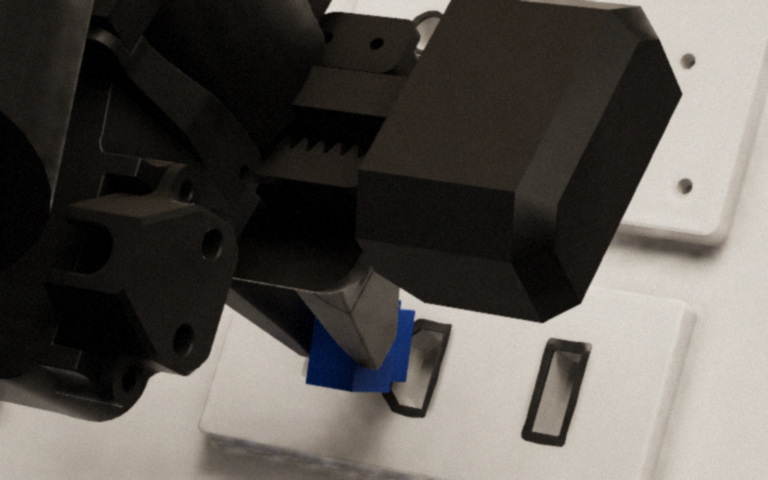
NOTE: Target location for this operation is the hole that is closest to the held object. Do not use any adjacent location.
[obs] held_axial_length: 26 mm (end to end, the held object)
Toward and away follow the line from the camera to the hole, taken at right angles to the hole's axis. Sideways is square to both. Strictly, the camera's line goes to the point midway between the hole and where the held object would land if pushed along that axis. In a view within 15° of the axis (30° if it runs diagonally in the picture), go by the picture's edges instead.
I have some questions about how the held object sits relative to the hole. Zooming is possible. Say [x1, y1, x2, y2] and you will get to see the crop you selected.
[290, 230, 510, 450]
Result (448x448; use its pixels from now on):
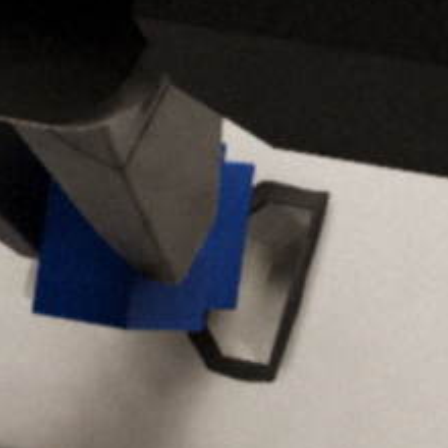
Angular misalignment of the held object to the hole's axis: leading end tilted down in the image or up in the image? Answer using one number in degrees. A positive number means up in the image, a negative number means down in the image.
+15
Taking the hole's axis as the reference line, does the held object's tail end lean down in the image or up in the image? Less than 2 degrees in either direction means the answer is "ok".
down
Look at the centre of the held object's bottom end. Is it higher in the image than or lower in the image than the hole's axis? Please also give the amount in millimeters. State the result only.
higher, 2 mm
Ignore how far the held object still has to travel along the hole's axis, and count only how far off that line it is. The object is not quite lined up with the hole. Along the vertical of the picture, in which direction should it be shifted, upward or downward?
Downward
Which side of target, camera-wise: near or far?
Far.
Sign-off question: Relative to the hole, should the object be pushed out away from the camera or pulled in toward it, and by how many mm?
In toward the camera, 4 mm
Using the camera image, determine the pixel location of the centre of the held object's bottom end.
(214, 231)
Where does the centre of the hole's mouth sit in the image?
(253, 279)
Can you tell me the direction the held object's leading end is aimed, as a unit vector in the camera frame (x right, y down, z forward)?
[0.52, 0.06, 0.85]
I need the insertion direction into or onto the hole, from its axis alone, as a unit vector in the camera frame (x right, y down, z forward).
[0.48, 0.32, 0.82]
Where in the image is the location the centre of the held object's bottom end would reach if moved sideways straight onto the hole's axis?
(232, 266)
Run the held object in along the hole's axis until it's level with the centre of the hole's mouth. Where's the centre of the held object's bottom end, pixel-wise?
(235, 244)
